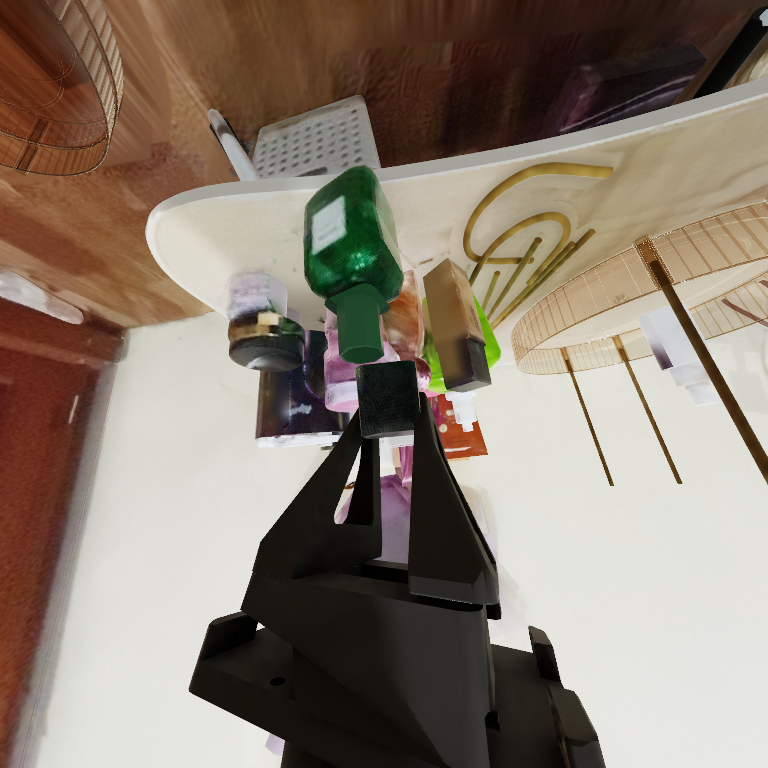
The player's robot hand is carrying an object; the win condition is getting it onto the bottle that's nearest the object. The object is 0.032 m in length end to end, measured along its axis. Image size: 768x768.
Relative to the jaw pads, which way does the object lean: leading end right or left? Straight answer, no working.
left

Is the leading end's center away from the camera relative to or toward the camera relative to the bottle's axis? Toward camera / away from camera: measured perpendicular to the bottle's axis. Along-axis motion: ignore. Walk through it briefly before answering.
Leading end at (386, 373), bottle at (362, 355)
Gap along the axis ≈ 9.4 mm
Pushed straight on, it lands at (384, 356)
Its miss has a component of 3.2 px away from the camera
Scale that way ≈ 0.77 px/mm
Offset = 3.2 / 0.77 = 4.2 mm
Answer: away

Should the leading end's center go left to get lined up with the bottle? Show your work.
Leading end at (386, 373), bottle at (362, 355)
Gap along the axis ≈ 9.4 mm
Pushed straight on, it lands at (384, 356)
Its miss has a component of 22.0 px right
Scale that way ≈ 1.89 px/mm
Offset = 22.0 / 1.89 = 11.6 mm
Answer: yes

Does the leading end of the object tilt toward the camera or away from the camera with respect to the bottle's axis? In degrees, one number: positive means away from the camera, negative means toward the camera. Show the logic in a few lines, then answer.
If it were straight, the object would be seen about 71° from end-on
It's seen about 70° from end-on
Its rear end leans 71 - 70 = 1° toward the camera, so its leading end points away from the camera
Answer: 1

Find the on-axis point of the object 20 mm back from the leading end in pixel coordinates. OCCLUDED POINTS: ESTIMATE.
(389, 410)

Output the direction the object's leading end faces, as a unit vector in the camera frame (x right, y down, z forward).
[-0.09, -0.95, 0.30]

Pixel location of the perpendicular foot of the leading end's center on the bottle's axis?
(363, 372)

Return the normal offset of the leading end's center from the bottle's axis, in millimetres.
12.4
